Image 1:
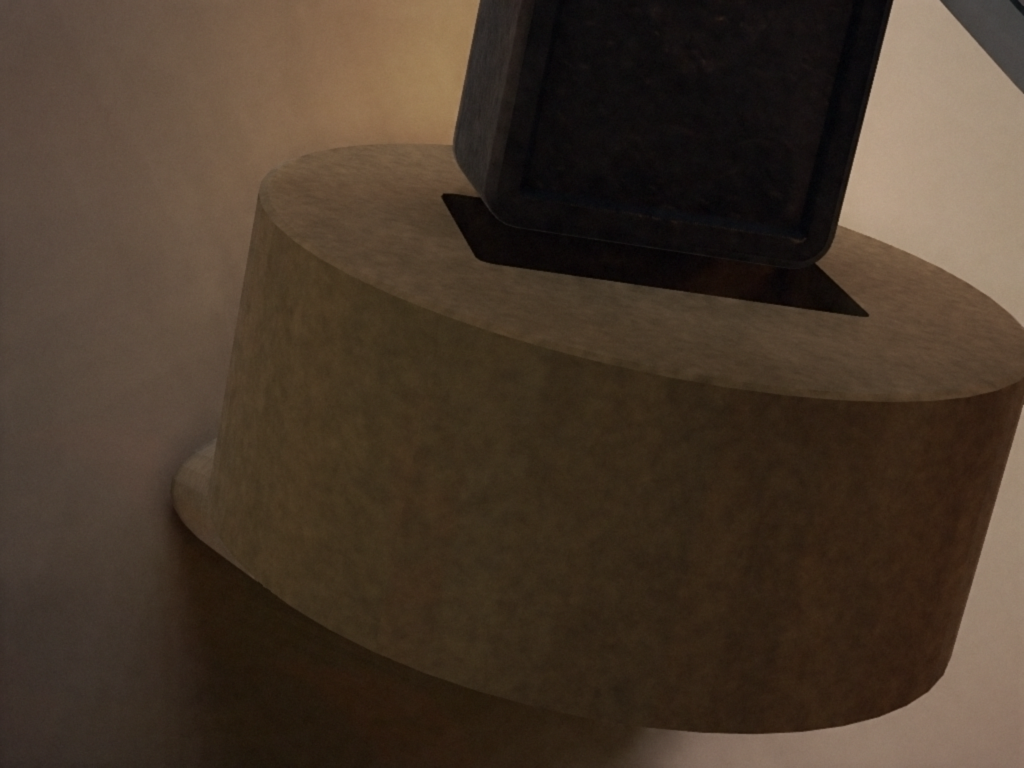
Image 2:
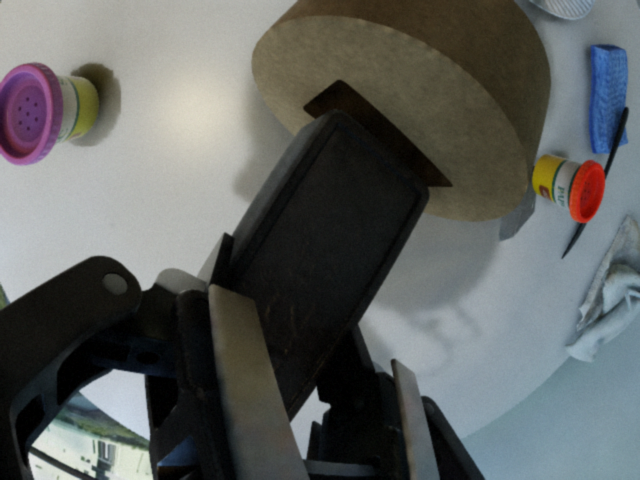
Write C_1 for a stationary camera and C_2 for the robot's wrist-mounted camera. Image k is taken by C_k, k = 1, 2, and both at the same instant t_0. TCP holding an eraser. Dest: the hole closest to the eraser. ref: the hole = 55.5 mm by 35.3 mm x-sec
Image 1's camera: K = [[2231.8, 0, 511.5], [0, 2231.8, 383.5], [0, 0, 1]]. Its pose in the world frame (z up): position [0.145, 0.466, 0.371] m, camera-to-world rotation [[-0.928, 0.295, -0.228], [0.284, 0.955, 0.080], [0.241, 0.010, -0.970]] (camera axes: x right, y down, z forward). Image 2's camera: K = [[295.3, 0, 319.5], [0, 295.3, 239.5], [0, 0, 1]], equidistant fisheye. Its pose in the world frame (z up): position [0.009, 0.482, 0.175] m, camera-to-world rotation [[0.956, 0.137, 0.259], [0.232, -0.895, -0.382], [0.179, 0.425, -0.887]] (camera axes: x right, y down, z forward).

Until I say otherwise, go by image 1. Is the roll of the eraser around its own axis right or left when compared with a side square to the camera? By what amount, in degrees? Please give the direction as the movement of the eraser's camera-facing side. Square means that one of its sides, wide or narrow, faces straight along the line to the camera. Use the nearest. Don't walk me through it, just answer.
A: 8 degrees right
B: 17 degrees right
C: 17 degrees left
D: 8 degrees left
B

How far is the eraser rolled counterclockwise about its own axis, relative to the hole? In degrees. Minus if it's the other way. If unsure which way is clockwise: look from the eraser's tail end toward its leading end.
0

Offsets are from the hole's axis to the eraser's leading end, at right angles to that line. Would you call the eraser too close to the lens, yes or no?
No

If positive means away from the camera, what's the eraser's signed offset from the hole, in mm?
+4 mm

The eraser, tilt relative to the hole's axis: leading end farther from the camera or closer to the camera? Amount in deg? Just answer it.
1 degree closer

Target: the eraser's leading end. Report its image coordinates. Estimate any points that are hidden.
(631, 223)

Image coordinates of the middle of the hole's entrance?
(648, 252)

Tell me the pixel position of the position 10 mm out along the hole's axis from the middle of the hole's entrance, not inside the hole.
(664, 184)

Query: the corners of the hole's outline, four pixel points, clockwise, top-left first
(437, 191), (796, 245), (873, 318), (478, 262)

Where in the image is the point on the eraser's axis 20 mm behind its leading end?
(662, 85)

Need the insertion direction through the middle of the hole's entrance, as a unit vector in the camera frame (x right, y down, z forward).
[-0.20, 0.93, 0.31]

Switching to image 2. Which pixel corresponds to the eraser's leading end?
(369, 153)

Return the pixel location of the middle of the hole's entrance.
(376, 143)

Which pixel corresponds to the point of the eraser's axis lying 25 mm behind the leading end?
(336, 207)

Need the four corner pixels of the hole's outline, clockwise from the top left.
(300, 108), (340, 77), (455, 187), (397, 186)

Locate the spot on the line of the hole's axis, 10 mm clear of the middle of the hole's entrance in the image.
(363, 164)

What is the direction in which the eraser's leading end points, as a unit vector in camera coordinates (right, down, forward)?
[0.52, -0.85, 0.05]

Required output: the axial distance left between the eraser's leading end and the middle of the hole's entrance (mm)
3

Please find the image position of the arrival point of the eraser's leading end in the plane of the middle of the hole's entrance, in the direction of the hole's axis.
(372, 148)

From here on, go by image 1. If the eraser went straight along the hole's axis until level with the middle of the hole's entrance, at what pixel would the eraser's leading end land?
(627, 240)

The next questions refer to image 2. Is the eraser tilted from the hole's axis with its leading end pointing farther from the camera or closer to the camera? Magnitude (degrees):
1 degree closer

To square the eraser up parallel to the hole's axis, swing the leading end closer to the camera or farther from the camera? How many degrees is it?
1 degree farther
